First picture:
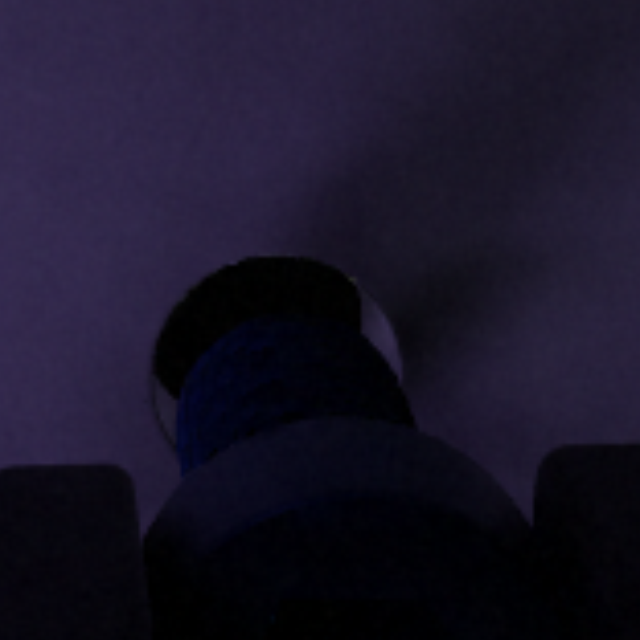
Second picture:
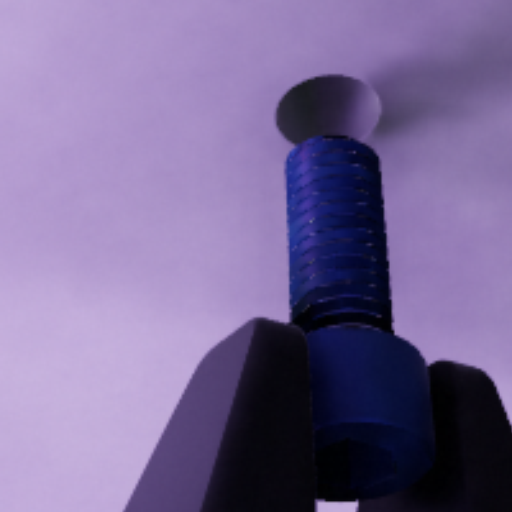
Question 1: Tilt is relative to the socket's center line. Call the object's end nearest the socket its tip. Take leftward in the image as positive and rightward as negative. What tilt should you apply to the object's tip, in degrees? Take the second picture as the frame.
4°
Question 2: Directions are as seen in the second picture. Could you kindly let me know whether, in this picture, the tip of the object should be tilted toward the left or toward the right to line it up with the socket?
The tip should be tilted toward the left.
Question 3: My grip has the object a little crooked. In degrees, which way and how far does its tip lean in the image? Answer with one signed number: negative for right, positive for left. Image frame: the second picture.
-4°
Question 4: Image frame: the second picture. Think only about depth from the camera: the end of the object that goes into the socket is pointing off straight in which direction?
Toward the camera
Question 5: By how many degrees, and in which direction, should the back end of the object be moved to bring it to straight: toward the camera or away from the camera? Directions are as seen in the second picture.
4°, toward the camera
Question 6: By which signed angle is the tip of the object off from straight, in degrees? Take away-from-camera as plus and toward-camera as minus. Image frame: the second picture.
-4°
